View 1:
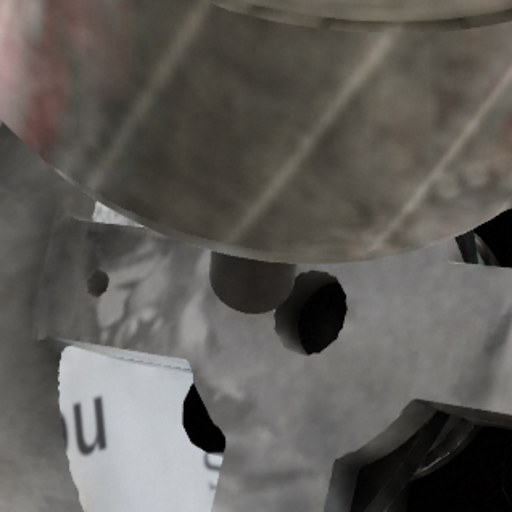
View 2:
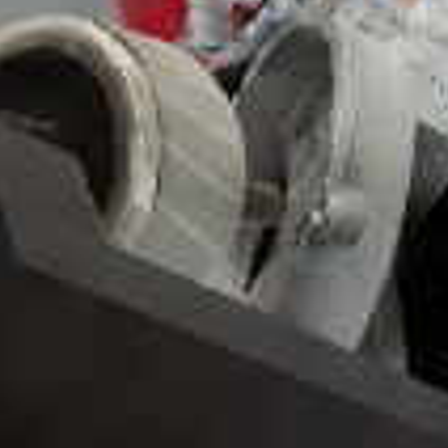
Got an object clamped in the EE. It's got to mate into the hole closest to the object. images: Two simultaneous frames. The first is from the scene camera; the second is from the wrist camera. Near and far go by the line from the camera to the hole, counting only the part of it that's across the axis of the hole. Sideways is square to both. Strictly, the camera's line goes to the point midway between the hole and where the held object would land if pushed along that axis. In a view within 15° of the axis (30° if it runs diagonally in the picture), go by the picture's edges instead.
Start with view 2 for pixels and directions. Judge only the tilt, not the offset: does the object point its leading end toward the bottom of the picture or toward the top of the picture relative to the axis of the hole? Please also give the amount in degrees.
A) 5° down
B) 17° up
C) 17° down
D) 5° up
D

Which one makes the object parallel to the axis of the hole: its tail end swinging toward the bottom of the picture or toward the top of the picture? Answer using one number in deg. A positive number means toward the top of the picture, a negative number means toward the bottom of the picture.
5

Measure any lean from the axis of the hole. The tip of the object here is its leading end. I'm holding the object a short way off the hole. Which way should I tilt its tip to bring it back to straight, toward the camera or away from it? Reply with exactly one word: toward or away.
toward

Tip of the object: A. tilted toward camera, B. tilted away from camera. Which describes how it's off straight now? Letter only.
B
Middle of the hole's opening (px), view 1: [310, 312]
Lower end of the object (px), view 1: [252, 276]
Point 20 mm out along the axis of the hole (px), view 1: [177, 255]
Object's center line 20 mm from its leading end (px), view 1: [267, 154]
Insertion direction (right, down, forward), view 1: [0.46, 0.12, 0.88]
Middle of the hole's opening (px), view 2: [303, 231]
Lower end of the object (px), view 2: [267, 206]
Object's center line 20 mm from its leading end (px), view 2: [206, 195]
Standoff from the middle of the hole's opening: 7.9 mm
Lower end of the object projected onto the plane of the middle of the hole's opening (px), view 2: [306, 220]
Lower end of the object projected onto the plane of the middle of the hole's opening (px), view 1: [300, 297]

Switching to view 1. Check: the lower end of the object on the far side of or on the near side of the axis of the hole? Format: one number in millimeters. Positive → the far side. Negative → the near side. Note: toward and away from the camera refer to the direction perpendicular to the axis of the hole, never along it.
1.8

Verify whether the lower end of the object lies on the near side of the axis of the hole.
No

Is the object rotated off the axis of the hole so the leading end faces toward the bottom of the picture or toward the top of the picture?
Down
